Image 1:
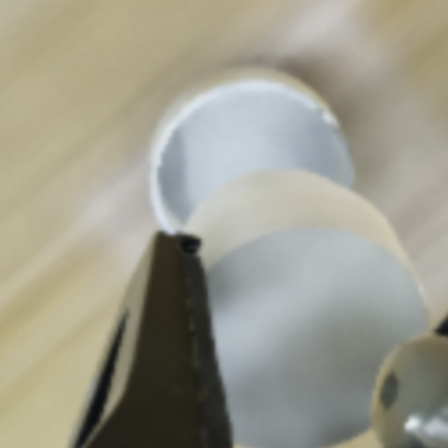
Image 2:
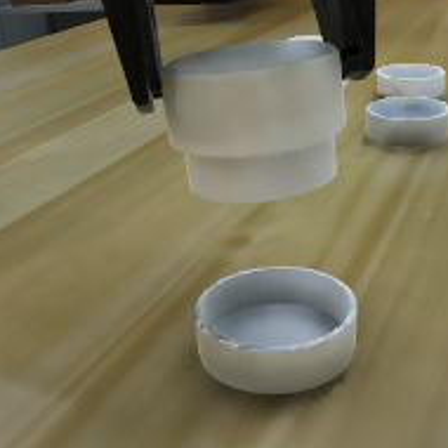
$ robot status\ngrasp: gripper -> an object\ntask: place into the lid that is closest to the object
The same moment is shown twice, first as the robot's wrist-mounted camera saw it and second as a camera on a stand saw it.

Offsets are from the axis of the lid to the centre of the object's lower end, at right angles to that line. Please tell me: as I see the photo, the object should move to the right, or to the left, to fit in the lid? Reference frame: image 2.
To the right
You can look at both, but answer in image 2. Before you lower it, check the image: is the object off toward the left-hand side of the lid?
Yes
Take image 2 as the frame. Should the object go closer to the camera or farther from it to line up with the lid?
Closer
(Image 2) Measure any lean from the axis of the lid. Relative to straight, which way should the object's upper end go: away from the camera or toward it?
Its upper end should go toward the camera.
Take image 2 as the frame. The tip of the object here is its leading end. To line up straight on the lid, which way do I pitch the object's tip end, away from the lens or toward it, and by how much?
Away from the lens, 3.3°
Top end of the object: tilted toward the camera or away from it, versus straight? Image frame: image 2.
Away
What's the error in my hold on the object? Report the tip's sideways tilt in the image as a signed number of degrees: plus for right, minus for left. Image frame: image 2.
3.3°
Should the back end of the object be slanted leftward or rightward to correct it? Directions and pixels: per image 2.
It should be slanted rightward.
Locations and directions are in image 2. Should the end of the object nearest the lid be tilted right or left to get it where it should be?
left
